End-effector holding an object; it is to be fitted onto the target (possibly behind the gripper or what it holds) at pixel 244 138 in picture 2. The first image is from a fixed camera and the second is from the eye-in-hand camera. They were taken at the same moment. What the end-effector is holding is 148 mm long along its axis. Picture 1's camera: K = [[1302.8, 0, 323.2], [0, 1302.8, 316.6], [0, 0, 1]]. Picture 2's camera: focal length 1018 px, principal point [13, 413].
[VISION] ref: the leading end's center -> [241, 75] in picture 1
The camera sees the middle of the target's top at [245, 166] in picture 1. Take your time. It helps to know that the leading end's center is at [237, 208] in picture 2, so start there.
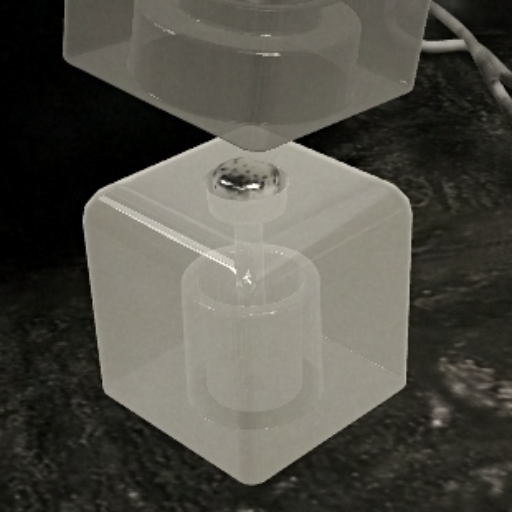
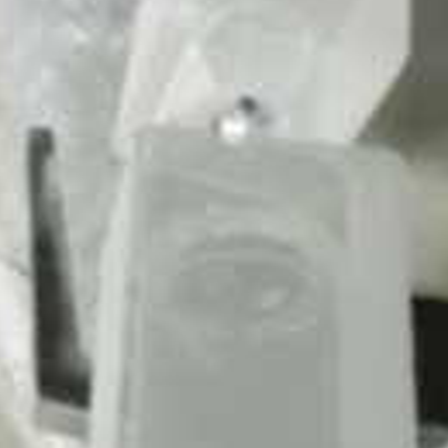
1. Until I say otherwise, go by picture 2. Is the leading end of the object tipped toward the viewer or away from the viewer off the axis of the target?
Toward
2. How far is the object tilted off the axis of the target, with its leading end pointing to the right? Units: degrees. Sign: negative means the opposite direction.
-4
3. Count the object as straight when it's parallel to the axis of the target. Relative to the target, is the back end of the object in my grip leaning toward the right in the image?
Yes
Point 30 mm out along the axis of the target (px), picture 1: [239, 13]
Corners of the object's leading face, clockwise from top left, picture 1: [54, 59], [230, 9], [419, 91], [256, 159]
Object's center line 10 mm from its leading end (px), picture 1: [247, 23]
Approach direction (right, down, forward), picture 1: [0.00, 0.83, 0.55]
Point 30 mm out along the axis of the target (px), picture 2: [231, 258]
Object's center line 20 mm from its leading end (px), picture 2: [236, 301]
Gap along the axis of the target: 18 mm
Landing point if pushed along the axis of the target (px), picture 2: [245, 137]
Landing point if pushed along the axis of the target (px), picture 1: [245, 165]
